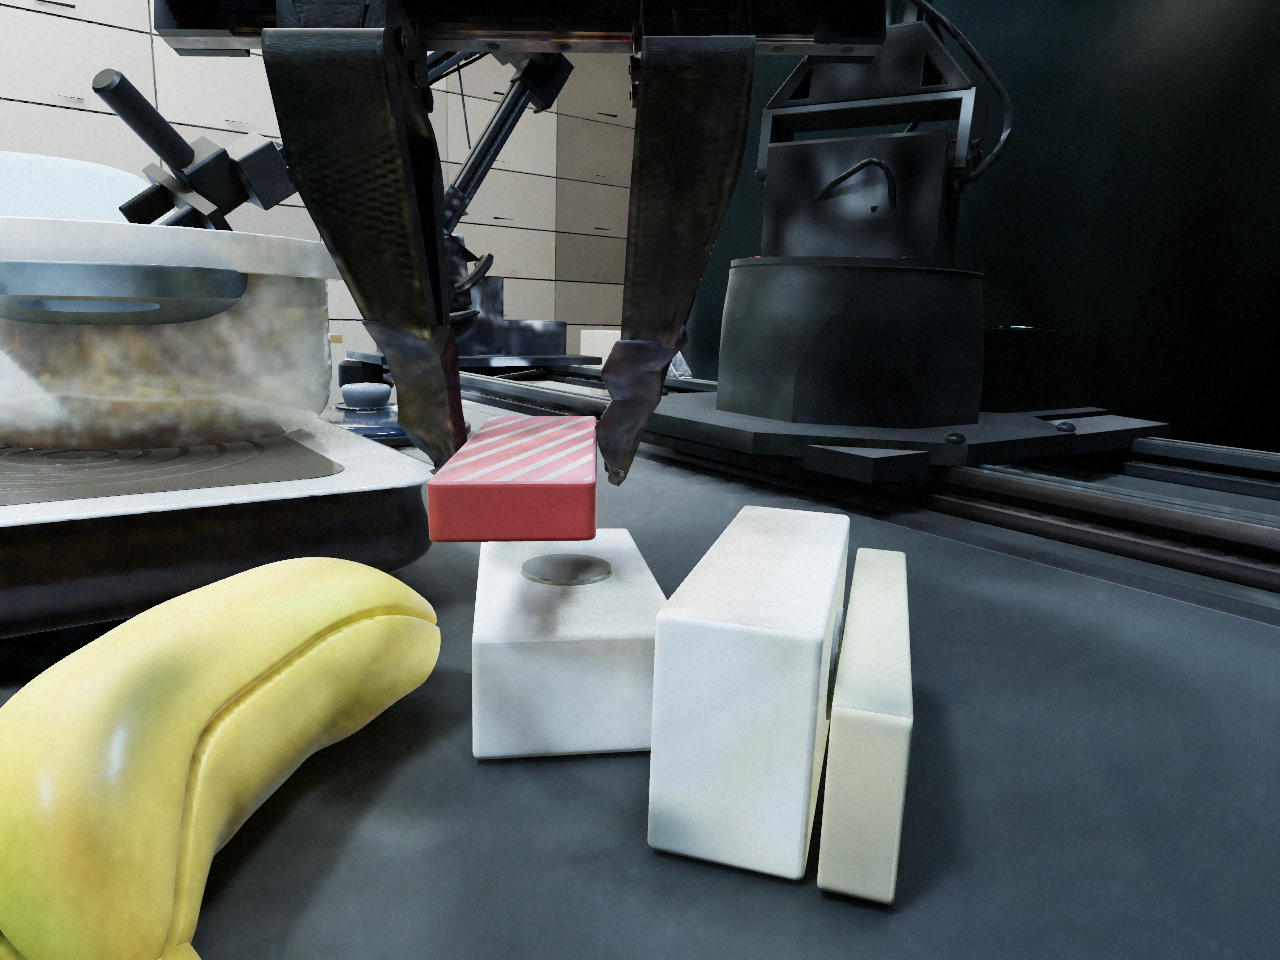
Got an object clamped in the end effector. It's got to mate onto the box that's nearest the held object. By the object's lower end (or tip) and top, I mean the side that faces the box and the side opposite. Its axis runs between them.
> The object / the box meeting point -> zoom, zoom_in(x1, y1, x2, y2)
zoom_in(360, 360, 680, 680)
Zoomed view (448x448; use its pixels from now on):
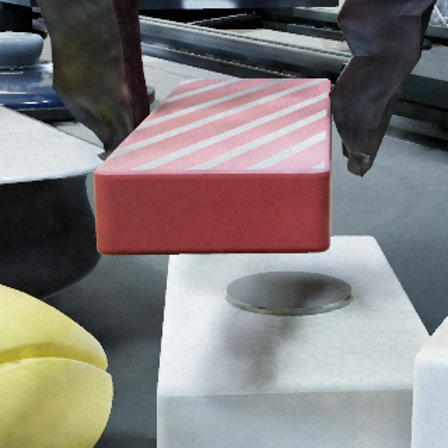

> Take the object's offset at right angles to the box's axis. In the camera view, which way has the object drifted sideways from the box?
To the left

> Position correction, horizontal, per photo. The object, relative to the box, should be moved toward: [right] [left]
Right

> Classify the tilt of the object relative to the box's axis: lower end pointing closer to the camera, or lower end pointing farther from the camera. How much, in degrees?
0°

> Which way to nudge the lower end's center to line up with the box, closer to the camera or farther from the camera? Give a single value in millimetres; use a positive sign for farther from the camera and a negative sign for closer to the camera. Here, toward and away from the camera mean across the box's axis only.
+6.6

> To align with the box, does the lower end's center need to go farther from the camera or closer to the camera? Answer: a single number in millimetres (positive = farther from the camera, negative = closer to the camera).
+6.6
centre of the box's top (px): [290, 289]
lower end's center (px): [240, 180]
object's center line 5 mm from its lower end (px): [239, 144]
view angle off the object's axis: 78°
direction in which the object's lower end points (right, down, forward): [0.00, 0.98, 0.20]
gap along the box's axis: 17.7 mm
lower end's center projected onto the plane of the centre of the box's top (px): [239, 303]
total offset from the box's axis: 9.8 mm
